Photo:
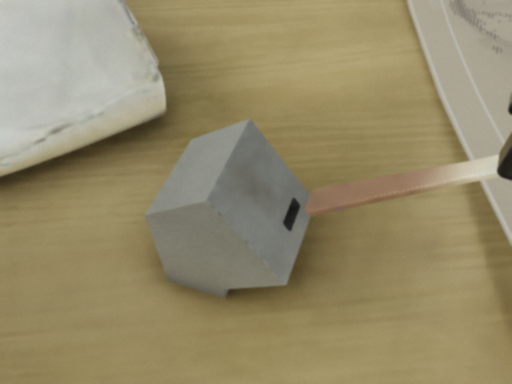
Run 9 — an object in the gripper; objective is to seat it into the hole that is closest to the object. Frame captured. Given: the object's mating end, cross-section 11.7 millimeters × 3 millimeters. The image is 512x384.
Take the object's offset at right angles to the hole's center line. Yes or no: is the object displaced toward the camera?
Yes
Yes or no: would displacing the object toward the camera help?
No
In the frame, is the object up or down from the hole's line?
It's up from the line in the frame.
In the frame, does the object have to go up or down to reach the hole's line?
It has to go down in the frame.
